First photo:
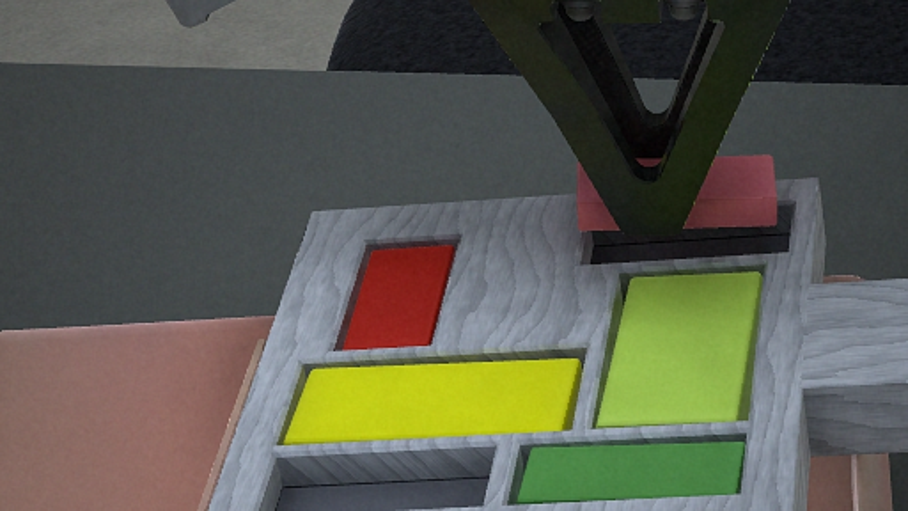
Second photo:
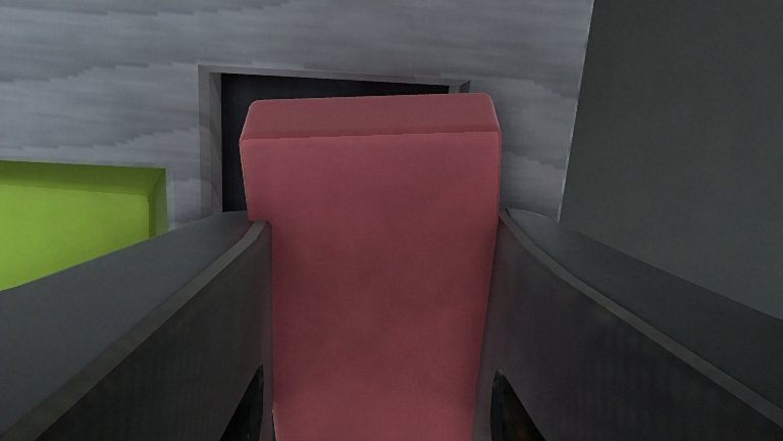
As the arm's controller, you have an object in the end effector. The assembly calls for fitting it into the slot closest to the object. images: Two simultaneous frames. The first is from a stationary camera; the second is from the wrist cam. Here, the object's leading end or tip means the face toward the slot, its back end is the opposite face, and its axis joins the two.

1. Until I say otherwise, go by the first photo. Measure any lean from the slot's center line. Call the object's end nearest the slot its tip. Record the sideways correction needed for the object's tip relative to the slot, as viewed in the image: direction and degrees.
Right, 6°

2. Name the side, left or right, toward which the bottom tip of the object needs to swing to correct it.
right

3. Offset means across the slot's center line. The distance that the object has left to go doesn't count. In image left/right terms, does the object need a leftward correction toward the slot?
No

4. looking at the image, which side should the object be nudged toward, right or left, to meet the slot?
right

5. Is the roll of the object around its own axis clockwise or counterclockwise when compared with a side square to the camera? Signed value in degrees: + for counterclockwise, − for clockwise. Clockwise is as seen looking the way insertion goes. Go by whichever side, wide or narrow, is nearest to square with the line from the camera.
+1

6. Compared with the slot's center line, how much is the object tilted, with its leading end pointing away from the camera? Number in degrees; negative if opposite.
+1

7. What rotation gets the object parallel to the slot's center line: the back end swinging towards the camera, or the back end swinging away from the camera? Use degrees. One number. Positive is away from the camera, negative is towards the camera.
+1

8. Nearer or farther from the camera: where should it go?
nearer

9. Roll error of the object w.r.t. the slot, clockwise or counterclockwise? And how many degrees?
counterclockwise, 6°
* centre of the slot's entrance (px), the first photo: (686, 232)
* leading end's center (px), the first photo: (676, 207)
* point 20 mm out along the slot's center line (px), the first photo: (675, 152)
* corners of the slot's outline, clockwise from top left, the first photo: (587, 214), (794, 200), (789, 251), (577, 264)
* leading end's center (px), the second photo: (379, 315)
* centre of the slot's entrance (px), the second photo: (325, 314)
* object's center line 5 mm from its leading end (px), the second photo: (380, 350)
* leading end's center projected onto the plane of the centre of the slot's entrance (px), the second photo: (378, 296)
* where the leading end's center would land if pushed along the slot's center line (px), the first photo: (678, 221)

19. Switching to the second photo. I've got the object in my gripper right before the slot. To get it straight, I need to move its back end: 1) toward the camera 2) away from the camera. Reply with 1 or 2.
1

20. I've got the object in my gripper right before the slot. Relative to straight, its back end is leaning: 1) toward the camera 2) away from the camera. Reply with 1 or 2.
2
